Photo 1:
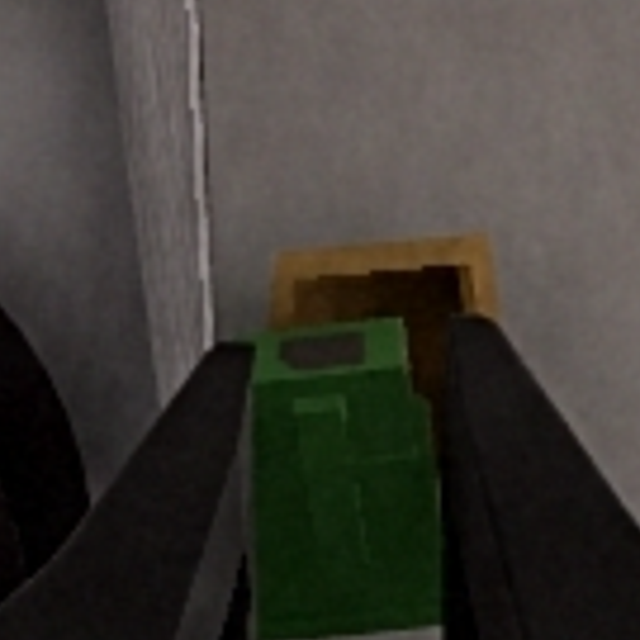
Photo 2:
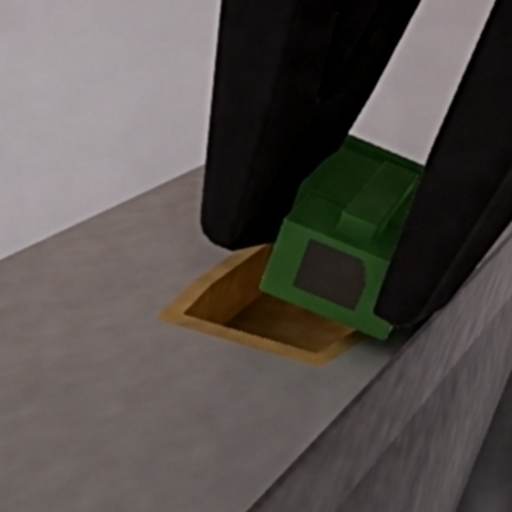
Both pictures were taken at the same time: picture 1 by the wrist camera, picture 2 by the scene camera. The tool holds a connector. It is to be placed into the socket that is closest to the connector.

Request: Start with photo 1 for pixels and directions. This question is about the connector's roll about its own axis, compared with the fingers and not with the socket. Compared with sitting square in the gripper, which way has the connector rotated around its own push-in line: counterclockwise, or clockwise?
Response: It has rotated counterclockwise, by 8 degrees.
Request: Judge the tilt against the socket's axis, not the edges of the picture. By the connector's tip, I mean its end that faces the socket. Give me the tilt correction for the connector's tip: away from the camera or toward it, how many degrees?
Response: Toward the camera, 4°
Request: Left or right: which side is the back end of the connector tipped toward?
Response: Left
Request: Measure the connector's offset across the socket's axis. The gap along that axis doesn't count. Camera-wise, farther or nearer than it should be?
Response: Farther
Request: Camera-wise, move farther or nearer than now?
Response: Nearer
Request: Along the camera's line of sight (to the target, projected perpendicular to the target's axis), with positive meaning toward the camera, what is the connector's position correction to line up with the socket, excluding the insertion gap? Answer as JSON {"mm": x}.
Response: {"mm": 1.0}
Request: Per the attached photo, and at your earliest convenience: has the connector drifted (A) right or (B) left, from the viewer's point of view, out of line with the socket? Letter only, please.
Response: B
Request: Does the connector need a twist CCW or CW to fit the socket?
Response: It needs a 7° twist CW.
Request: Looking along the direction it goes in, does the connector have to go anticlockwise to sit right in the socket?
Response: No
